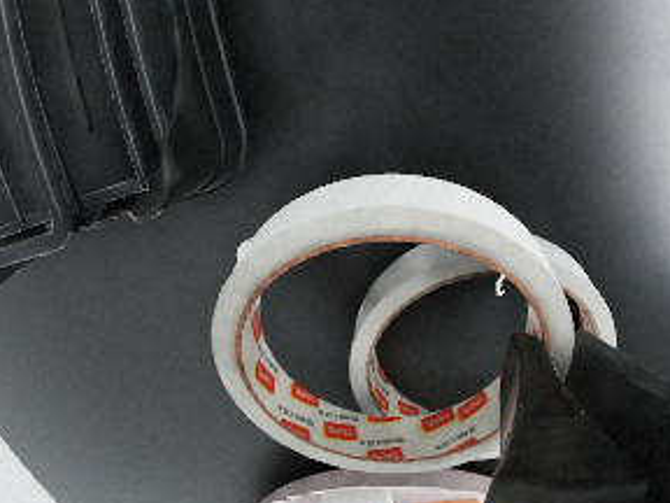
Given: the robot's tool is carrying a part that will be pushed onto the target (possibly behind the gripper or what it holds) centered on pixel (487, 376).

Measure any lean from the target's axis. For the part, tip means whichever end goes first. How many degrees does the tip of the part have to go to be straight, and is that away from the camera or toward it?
4°, away from the camera
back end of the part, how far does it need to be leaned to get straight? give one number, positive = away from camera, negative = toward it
-4°
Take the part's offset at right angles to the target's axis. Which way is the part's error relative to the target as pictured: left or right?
Left
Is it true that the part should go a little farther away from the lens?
Yes
